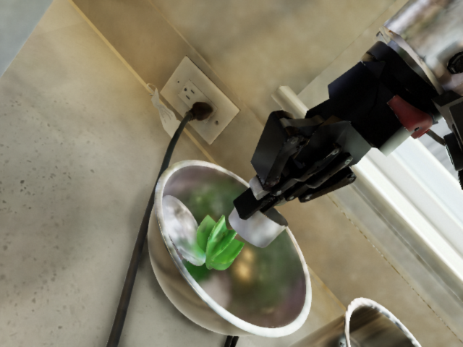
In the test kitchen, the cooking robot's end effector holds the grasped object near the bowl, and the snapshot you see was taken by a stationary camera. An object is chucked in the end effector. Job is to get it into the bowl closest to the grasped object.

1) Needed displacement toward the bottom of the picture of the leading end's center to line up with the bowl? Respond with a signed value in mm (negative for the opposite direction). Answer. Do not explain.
-0.9
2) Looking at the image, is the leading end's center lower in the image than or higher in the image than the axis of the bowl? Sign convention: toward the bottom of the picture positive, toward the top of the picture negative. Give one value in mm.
0.9
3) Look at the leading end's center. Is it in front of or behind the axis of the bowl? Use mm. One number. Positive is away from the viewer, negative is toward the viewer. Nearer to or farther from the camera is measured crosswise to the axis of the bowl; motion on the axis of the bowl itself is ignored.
-2.1
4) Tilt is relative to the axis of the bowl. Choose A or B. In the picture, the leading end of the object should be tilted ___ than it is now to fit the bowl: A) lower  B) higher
B
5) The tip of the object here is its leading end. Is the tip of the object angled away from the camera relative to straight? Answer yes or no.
no
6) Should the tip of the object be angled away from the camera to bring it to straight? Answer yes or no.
yes
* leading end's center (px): (246, 232)
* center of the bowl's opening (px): (241, 235)
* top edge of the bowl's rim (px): (185, 165)
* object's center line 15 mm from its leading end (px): (256, 220)
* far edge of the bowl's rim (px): (272, 209)
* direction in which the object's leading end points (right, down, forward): [-0.59, 0.79, 0.20]
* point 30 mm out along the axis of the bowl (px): (262, 218)
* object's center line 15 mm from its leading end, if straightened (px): (257, 223)
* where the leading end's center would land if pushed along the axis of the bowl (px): (241, 236)
